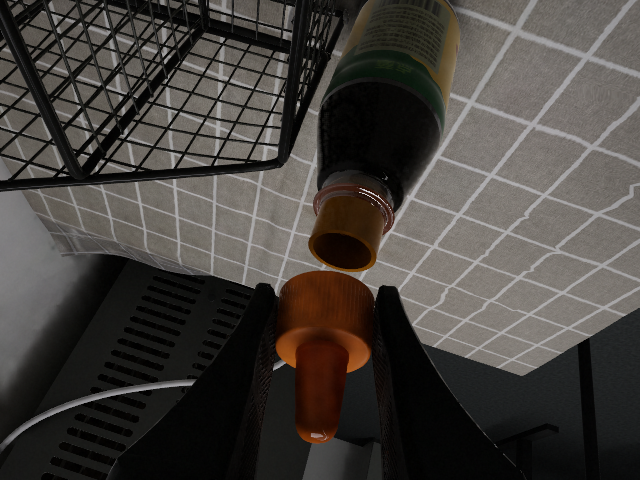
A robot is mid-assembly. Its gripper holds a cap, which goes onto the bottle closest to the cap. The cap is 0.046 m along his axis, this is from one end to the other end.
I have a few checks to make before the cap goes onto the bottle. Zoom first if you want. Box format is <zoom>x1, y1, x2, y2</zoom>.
<zoom>220, 180, 520, 480</zoom>
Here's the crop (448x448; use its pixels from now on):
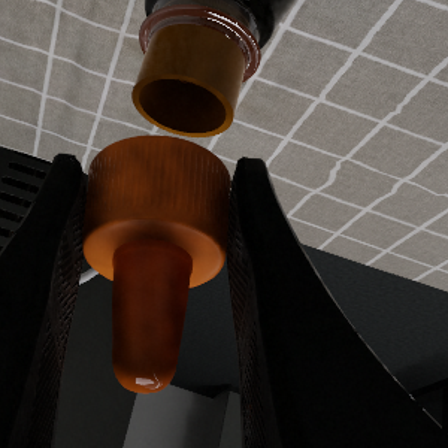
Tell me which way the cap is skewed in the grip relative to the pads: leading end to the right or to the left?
Right
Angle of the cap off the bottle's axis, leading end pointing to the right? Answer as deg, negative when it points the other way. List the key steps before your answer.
Leading end at [159, 179]
30 mm back along its center line: [148, 305]
If it were straight, that would be at [121, 308]
The difference has a component of 24.6 px to the right
At about 5.11 px/mm, that's 24.6 / 5.11 = 4.8 mm
Its back end leans asin(4.8 / 30) = 9° that way, so its leading end points to the left
Answer: -9
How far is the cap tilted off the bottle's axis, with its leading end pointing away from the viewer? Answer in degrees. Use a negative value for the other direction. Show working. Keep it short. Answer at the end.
If it were straight, the cap would be seen about 62° from end-on
It's seen about 54° from end-on
Its back end leans 62 - 54 = 8° toward the viewer, so its leading end points away from the viewer
Answer: +8
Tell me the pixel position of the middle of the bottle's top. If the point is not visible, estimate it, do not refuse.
[181, 107]
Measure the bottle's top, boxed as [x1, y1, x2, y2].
[131, 74, 233, 137]
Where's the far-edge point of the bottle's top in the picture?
[173, 134]
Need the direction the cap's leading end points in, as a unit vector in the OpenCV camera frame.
[0.08, -0.72, 0.69]
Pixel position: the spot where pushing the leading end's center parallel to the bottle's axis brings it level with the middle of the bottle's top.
[180, 107]
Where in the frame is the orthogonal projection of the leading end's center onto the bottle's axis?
[160, 179]
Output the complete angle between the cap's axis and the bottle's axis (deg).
13°
